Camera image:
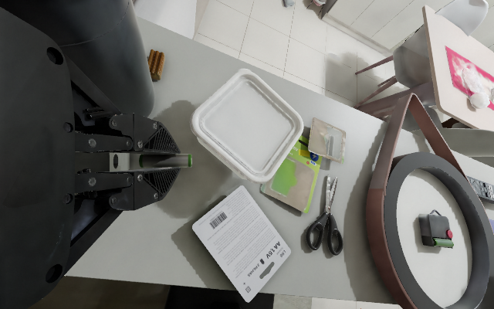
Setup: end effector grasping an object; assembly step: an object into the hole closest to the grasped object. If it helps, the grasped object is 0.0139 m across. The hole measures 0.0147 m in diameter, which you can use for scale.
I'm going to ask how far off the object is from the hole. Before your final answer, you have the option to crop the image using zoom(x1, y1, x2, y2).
zoom(80, 110, 190, 220)
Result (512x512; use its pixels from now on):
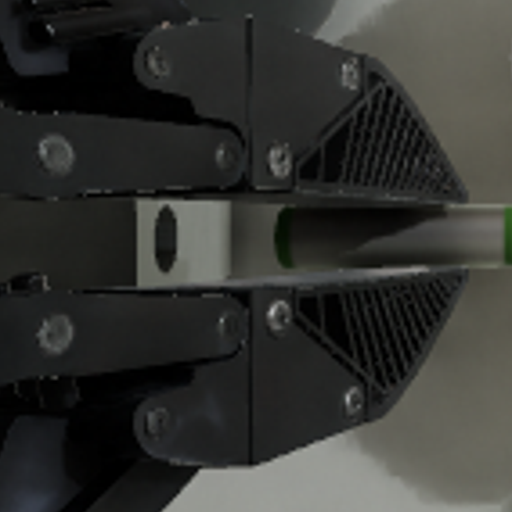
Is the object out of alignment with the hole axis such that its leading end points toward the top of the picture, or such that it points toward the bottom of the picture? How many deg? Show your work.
Leading end at (277, 237)
30 mm back along its center line: (426, 236)
If it were straight, that would be at (427, 237)
The difference has a component of 0.6 px toward the top of the picture
At about 4.41 px/mm, that's 0.6 / 4.41 = 0.1 mm
Its rear end leans asin(0.1 / 30) = 0° that way
Answer: 0°
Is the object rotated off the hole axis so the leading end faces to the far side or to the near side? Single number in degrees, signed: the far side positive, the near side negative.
+4
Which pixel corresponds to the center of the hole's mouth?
(166, 239)
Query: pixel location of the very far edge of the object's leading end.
(286, 237)
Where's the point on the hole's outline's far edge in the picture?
(177, 239)
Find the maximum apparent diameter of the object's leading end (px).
61 px
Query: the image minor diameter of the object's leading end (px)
19 px
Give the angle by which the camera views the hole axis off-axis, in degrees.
74°
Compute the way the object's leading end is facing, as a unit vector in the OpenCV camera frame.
[-0.97, 0.00, -0.26]
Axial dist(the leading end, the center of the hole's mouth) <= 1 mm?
No
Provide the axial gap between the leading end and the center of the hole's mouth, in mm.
21.7 mm
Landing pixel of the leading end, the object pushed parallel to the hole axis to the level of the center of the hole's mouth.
(158, 238)
